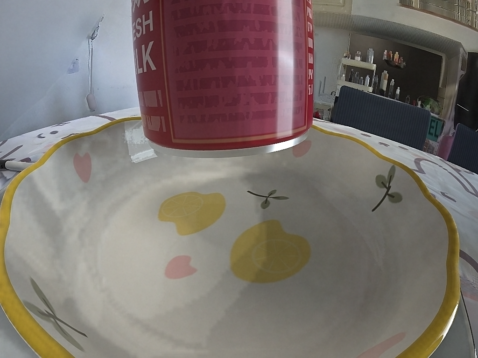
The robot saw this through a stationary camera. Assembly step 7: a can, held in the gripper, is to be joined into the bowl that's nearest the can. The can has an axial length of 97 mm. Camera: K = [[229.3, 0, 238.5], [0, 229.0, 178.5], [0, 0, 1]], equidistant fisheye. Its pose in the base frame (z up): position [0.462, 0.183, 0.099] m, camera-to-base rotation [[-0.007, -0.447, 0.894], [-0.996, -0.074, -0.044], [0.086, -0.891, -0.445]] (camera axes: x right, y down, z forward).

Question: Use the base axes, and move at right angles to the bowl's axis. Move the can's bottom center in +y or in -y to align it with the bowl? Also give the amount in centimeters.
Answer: -y, 0.3 cm
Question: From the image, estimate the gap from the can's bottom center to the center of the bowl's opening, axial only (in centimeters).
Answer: 0.5 cm
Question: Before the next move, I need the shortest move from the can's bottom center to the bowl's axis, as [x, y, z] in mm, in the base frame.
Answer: [-14.6, -2.8, 0.0]
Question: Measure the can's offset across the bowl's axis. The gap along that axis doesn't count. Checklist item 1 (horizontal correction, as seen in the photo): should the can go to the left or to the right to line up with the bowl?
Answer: Right
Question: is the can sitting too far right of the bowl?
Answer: no
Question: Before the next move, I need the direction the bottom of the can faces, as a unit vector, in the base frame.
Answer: [0.00, -0.13, -0.99]
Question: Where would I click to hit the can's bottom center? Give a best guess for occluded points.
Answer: x=228, y=129
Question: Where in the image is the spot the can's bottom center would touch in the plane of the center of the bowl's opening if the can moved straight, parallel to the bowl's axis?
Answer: x=227, y=140
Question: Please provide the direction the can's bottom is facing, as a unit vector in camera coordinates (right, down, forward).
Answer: [0.04, 0.89, 0.45]
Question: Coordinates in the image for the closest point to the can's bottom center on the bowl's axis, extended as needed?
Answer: x=235, y=140
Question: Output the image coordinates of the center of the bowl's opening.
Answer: x=234, y=153
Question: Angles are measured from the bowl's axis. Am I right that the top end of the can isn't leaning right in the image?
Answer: Yes
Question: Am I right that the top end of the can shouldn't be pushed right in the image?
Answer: No
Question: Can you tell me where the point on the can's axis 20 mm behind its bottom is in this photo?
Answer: x=225, y=78
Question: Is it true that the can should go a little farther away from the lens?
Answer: No
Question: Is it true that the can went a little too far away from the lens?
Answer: Yes
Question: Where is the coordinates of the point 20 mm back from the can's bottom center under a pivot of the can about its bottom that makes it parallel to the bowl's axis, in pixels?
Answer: x=232, y=78
